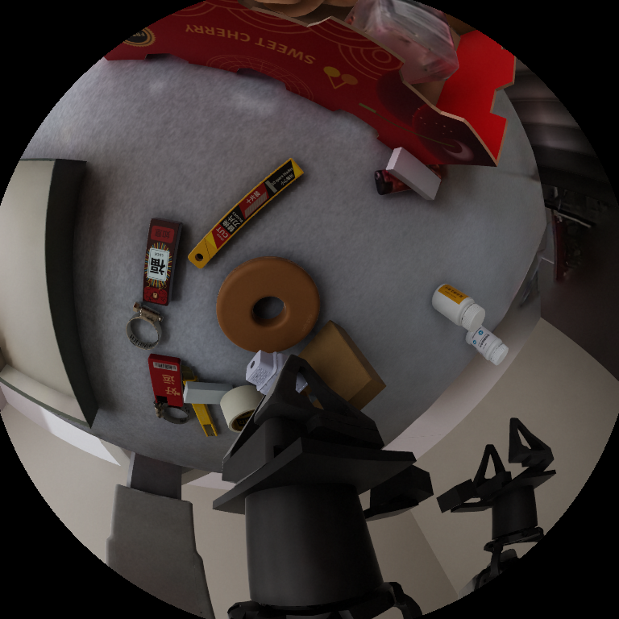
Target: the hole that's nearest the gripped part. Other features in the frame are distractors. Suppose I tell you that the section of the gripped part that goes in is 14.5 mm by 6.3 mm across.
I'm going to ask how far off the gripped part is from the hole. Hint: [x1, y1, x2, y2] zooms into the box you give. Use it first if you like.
[250, 330, 350, 430]
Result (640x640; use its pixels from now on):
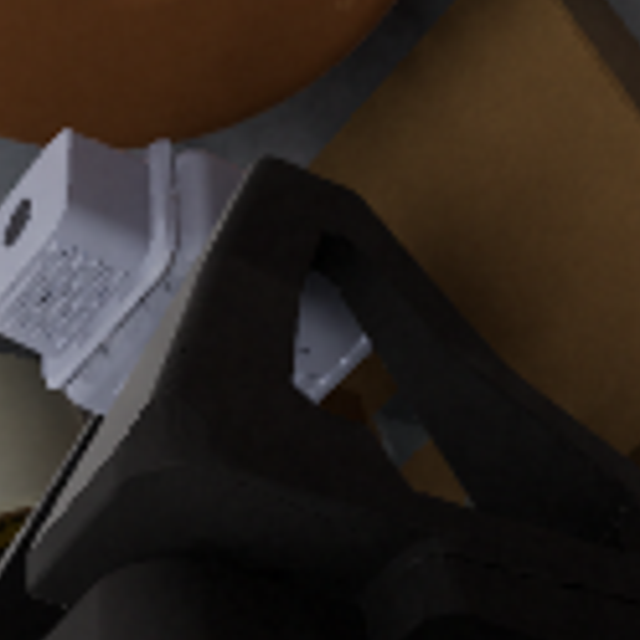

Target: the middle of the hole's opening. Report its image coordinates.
[430, 398]

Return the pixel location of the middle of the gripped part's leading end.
[392, 385]

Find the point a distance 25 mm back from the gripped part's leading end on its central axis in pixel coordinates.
[232, 319]

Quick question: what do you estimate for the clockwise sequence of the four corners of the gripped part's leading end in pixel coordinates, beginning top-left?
[355, 400], [423, 335], [432, 370], [362, 435]

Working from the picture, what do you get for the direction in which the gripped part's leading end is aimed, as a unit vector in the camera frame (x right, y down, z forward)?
[0.78, 0.49, 0.39]

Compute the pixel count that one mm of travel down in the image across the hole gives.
7.4

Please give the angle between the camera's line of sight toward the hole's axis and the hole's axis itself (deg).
49

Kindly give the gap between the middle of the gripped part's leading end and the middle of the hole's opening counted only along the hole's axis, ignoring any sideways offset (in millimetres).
6

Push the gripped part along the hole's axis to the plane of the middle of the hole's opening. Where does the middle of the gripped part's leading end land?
[428, 398]

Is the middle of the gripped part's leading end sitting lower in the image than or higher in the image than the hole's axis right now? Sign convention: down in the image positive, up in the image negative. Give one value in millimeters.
0

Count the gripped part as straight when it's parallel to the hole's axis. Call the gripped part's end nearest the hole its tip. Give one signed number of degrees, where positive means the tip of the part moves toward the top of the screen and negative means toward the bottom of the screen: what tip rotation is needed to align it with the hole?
2

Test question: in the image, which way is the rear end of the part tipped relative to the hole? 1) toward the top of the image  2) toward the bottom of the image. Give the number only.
1

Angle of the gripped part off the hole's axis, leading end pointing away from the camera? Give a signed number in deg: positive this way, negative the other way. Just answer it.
-6

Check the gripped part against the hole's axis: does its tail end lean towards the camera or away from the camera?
Away

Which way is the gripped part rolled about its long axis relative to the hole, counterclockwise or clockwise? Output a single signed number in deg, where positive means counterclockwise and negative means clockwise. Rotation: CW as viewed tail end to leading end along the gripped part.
-4
